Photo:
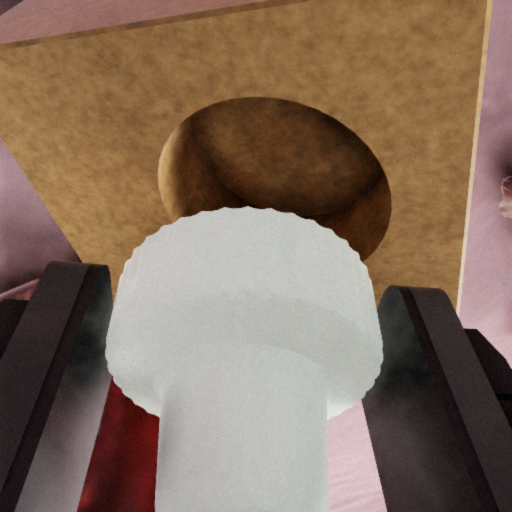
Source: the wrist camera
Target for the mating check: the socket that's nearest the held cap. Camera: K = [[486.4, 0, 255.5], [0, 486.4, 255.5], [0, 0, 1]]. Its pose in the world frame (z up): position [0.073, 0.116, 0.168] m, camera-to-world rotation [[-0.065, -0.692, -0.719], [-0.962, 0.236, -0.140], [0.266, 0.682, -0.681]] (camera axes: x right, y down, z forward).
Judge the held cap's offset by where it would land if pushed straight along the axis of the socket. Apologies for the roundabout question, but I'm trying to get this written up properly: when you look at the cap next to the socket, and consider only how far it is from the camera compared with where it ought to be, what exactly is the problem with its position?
It's too far from the camera
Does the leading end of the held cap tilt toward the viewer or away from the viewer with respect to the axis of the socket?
away
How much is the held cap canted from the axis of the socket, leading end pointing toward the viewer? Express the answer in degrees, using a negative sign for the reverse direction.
-4
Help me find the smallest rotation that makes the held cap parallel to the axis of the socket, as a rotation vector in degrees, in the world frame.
[-13, -1, 0]
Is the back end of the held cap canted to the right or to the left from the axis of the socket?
right
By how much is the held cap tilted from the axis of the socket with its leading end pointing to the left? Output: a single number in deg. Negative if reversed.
+12
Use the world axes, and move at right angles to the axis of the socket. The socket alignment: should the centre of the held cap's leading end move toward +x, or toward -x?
+x
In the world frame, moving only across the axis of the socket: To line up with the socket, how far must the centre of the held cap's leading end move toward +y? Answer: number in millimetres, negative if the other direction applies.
-0.5
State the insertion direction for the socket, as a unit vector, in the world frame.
[0.00, -0.48, -0.88]
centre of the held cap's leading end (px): (246, 299)
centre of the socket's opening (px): (269, 205)
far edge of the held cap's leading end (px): (226, 365)
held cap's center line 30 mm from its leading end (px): (242, 497)
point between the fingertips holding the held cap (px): (246, 345)
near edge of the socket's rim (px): (301, 103)
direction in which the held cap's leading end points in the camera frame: [0.00, -0.71, 0.71]
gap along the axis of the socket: 17.1 mm
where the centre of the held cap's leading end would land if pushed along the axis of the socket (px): (268, 227)
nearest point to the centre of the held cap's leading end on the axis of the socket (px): (247, 277)
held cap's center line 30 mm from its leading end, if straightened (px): (186, 493)
